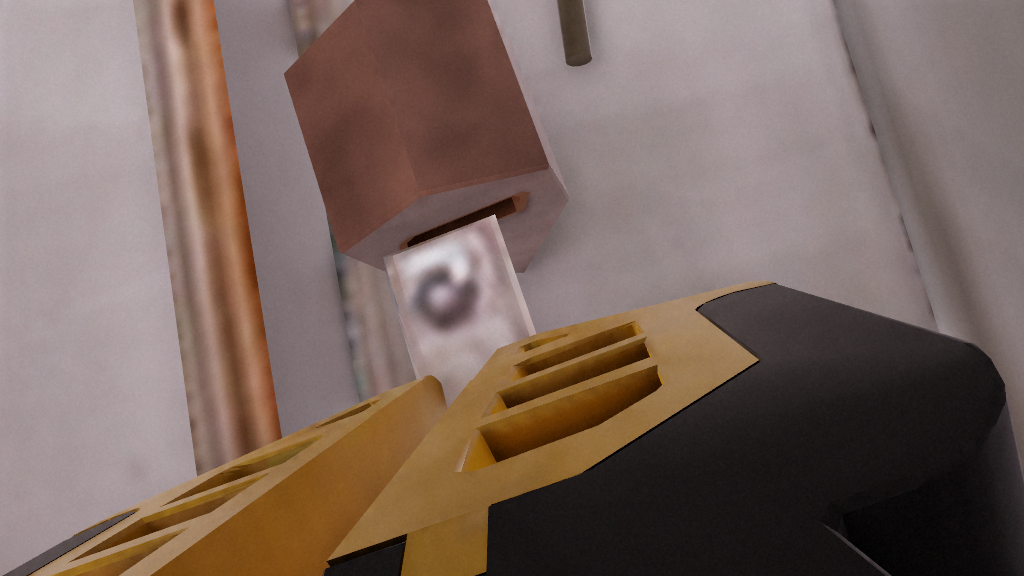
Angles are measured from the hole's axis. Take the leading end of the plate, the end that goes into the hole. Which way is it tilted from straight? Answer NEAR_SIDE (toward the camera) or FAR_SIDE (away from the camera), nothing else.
FAR_SIDE
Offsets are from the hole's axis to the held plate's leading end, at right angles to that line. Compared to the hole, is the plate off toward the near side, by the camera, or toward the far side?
Toward the near side, 10.7 mm.
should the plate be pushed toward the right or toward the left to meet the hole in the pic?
toward the right
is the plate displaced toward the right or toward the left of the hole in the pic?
toward the left
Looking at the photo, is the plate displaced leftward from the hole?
Yes
